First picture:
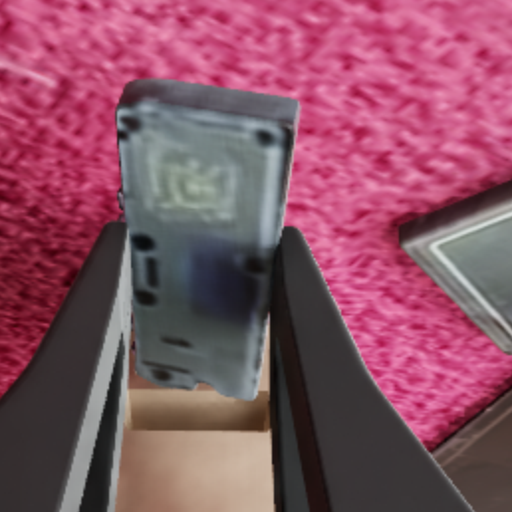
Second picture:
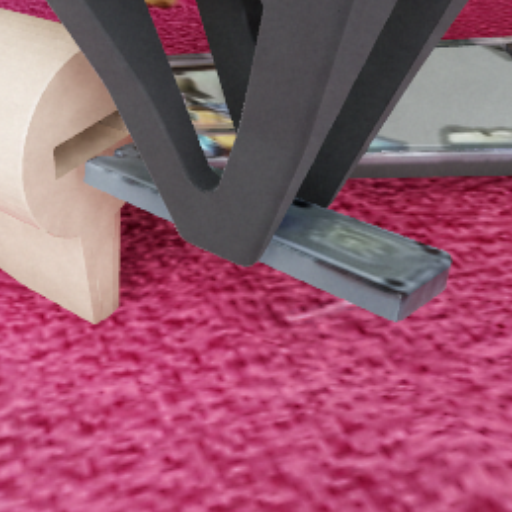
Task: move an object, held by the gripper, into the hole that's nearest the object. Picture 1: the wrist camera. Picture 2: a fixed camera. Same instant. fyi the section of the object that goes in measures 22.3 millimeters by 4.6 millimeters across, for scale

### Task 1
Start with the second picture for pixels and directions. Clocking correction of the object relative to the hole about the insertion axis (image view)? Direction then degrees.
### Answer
CCW 12.6 deg

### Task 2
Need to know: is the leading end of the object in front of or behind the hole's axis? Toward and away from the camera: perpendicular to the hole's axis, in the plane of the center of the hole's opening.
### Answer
behind

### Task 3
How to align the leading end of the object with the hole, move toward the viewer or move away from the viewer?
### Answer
toward

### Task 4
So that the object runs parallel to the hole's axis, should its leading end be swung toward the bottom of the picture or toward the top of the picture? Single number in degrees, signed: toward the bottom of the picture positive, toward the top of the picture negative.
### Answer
0.9

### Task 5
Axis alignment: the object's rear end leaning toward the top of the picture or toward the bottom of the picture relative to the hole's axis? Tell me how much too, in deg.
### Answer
down, 0.9°

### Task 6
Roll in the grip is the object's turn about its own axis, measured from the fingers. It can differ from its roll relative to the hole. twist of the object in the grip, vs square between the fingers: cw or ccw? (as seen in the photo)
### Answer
cw

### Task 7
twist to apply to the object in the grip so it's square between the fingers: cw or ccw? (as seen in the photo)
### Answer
ccw

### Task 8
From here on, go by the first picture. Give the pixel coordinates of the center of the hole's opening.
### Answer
(194, 410)

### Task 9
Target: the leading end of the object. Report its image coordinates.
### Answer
(197, 382)

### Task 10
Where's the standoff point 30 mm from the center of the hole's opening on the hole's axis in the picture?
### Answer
(194, 312)

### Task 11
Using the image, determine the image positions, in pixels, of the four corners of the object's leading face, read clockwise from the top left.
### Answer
(148, 360), (252, 382), (247, 406), (141, 383)

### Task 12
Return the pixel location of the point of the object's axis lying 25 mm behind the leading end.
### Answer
(198, 297)

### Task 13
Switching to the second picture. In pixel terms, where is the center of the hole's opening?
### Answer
(94, 139)

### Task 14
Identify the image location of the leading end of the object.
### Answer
(109, 158)

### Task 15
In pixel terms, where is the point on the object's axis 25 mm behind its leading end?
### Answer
(210, 198)

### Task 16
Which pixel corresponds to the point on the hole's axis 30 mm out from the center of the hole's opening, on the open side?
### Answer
(216, 184)

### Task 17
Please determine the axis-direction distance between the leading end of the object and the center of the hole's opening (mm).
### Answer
4 mm

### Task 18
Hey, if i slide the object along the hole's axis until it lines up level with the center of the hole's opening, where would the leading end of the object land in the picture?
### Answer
(94, 152)

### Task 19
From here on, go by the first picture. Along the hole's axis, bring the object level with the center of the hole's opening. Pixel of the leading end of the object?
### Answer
(197, 394)
